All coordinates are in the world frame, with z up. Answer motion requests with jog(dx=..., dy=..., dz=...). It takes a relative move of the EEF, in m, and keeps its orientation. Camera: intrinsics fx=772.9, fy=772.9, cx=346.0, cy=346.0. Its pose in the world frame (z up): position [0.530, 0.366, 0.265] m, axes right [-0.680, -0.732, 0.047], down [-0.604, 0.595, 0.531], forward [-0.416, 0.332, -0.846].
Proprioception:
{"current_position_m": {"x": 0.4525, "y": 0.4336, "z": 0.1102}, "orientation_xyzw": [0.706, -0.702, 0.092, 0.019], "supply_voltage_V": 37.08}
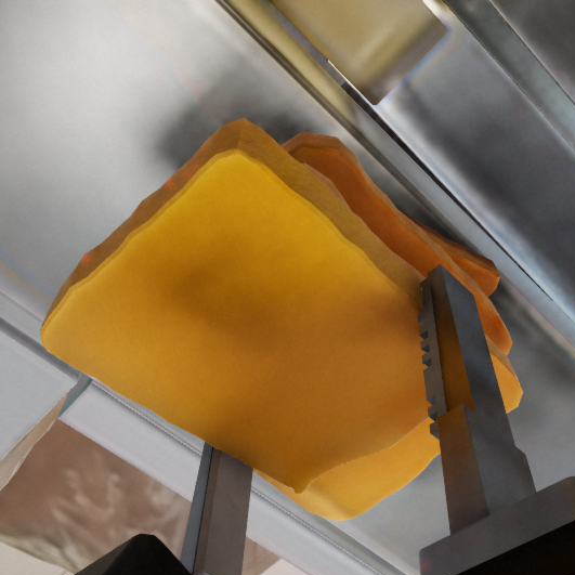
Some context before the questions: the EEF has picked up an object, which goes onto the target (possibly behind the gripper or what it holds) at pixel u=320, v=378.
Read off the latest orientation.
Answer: [0.706, -0.702, 0.092, 0.019]
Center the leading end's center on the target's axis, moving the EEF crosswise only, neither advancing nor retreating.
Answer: jog(dx=-0.0276, dy=0.0112, dz=0.0000)
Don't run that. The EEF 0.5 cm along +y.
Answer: jog(dx=0.0000, dy=0.0050, dz=0.0000)
